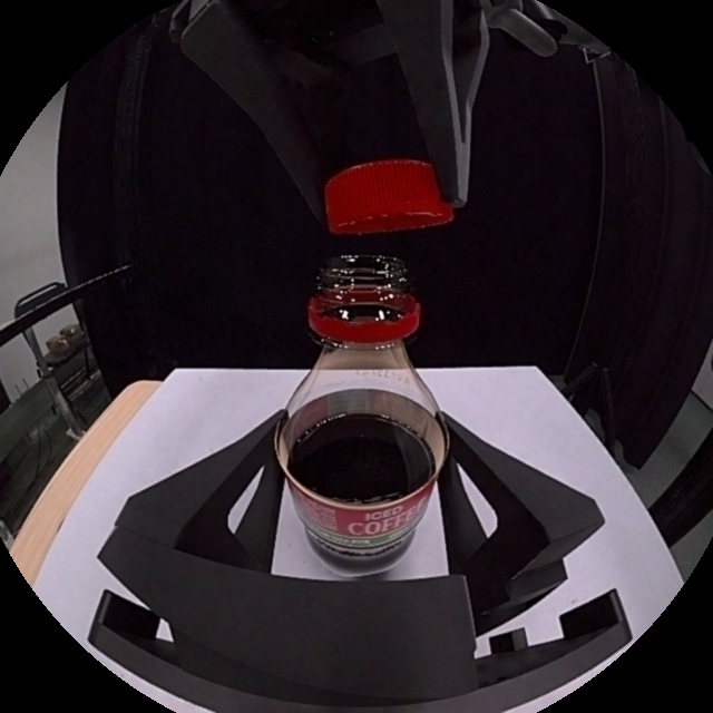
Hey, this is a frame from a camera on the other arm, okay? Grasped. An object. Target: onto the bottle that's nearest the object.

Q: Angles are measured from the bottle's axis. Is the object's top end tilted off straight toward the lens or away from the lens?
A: Away from the lens, 9 degrees.
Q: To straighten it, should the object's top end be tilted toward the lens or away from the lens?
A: Toward the lens, 9 degrees.
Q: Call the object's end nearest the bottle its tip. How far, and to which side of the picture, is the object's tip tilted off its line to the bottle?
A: 8° to the right
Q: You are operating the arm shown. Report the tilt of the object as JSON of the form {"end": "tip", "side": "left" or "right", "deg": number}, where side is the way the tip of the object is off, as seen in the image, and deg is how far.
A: {"end": "tip", "side": "right", "deg": 8}
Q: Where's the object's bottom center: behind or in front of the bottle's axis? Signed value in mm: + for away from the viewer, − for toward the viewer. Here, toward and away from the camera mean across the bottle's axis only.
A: -2.1
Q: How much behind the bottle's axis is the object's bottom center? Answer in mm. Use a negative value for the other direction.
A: -2.1
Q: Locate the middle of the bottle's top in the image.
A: (364, 262)
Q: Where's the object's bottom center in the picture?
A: (391, 225)
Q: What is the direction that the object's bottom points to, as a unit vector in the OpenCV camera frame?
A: [0.13, 0.94, 0.33]
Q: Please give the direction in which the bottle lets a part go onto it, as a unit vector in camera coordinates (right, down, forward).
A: [0.00, 0.87, 0.49]
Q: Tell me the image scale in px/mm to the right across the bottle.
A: 3.9
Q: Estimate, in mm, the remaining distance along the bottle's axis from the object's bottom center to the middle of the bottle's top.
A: 9.7 mm
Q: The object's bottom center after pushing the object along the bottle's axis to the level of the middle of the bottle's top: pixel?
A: (390, 264)
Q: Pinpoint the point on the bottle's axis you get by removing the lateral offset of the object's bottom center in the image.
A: (364, 224)
